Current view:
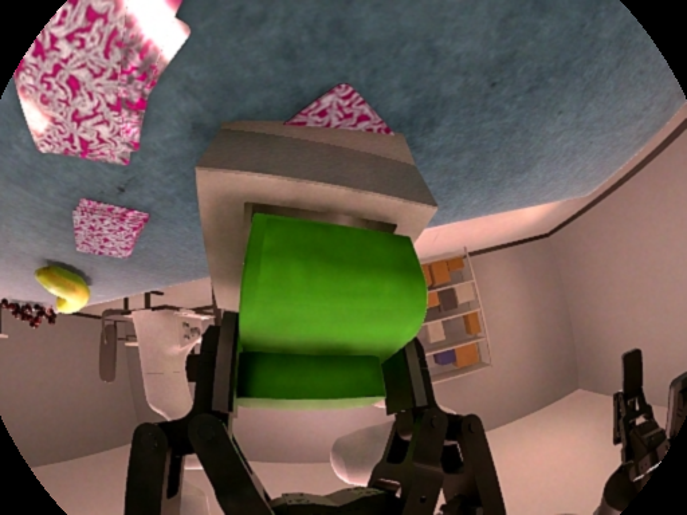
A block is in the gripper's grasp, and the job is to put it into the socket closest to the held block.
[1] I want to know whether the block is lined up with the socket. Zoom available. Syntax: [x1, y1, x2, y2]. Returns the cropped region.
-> [200, 100, 510, 410]
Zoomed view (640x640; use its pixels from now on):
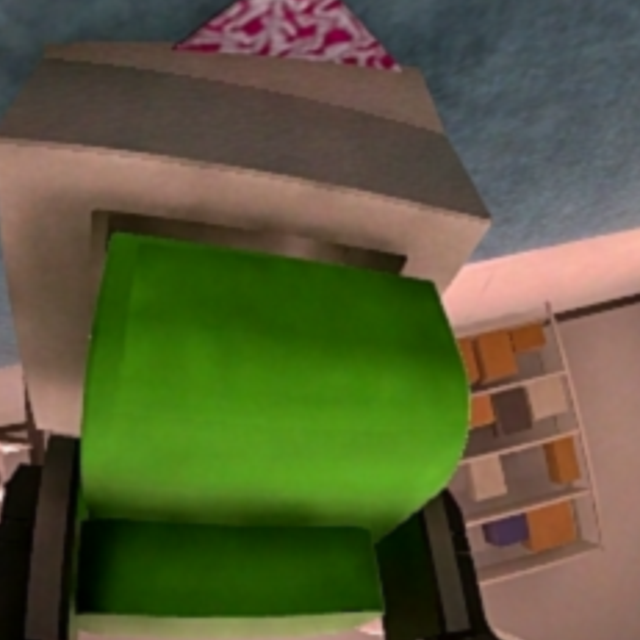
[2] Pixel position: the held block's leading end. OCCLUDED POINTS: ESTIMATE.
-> (246, 361)
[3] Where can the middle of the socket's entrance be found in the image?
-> (226, 336)
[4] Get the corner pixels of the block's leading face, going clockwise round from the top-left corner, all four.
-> (111, 229), (436, 279), (328, 439), (103, 422)
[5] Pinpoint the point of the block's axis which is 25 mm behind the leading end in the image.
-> (252, 466)
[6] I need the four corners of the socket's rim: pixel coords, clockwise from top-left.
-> (91, 208), (410, 256), (312, 414), (92, 396)
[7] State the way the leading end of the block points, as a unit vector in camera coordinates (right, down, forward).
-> [-0.10, -0.75, 0.65]
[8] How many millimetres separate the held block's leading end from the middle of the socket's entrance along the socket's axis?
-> 10.1 mm
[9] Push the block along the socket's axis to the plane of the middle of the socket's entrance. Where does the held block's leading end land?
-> (244, 325)
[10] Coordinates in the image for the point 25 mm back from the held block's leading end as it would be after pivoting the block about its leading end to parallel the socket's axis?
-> (251, 467)
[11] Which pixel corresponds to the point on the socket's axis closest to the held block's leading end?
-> (227, 372)
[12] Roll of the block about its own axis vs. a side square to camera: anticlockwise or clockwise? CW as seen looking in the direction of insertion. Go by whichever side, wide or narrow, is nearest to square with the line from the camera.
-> Clockwise
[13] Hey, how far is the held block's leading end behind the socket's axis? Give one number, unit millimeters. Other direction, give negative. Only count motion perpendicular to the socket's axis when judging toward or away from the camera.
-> -4.0
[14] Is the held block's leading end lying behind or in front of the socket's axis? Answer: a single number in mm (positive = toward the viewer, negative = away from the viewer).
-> 4.0
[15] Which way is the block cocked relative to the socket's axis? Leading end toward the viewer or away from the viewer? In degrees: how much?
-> 1.8° away
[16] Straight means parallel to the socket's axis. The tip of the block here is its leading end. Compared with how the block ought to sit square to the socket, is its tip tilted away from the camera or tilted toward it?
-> Away from the camera
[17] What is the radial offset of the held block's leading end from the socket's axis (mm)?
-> 5.8
